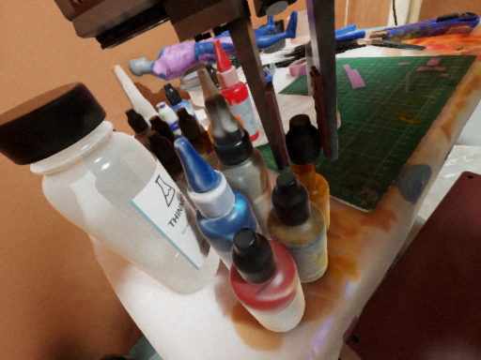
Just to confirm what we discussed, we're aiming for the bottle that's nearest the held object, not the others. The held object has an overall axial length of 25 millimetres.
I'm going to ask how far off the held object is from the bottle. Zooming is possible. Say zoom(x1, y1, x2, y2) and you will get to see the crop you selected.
zoom(260, 90, 360, 190)
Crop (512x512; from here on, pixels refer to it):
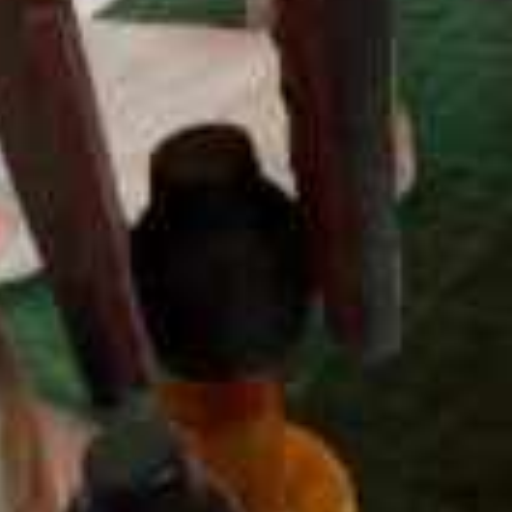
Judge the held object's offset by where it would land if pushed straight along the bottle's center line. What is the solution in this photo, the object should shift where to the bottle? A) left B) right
A
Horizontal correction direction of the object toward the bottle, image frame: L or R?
L
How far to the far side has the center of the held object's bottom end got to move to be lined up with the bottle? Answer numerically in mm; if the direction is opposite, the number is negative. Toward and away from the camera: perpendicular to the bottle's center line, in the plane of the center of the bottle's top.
1.3
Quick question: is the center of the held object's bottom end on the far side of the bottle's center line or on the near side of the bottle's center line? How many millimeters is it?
near side, 1.3 mm
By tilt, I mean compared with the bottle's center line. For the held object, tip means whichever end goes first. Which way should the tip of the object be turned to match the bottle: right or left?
Left
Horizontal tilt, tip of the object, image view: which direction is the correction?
Left
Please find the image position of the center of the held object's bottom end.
(228, 327)
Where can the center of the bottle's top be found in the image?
(218, 393)
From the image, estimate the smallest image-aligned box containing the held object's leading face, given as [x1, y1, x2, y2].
[145, 274, 316, 386]
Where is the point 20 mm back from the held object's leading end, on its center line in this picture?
(203, 187)
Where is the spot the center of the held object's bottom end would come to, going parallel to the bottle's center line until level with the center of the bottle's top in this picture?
(236, 398)
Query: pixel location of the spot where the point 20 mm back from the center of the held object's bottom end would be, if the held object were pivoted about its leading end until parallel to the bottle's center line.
(212, 181)
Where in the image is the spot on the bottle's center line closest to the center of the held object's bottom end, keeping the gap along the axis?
(209, 323)
